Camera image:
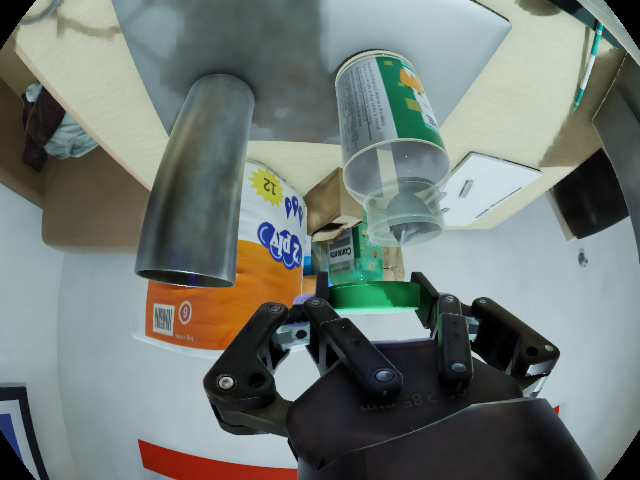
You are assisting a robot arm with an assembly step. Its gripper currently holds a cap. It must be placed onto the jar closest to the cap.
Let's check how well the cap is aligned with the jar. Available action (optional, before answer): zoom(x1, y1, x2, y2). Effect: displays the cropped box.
zoom(220, 170, 450, 400)
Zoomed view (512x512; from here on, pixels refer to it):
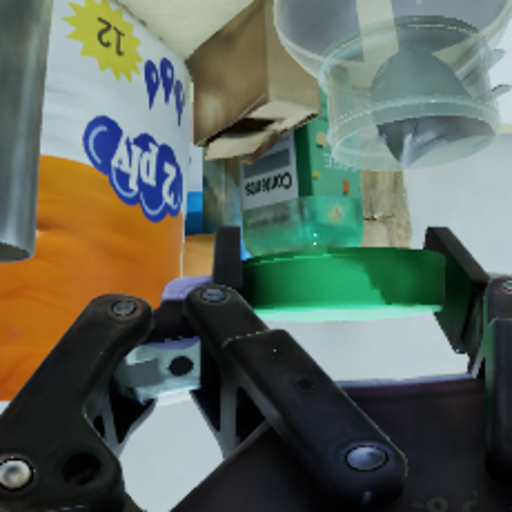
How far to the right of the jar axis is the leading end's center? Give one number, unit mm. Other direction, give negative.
-25.3
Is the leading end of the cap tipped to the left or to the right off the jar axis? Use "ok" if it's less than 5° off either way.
ok
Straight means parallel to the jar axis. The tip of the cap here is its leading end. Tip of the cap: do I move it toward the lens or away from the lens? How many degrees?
Toward the lens, 2°
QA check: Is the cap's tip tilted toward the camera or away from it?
The tip is tilted 2° away from the camera.
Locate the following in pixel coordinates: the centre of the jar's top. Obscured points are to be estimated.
[416, 146]
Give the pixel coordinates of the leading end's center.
[339, 266]
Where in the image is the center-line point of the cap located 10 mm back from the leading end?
[340, 301]
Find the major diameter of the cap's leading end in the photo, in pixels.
211
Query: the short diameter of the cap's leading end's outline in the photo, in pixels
32
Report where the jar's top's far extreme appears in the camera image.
[413, 169]
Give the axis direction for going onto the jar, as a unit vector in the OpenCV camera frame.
[-0.02, -0.95, 0.31]
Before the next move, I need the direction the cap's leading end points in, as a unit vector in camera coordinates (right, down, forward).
[0.02, -0.94, 0.34]
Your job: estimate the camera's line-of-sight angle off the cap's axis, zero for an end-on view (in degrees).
82
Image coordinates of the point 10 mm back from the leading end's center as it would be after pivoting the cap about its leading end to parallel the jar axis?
[341, 301]
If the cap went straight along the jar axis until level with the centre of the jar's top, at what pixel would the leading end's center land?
[332, 149]
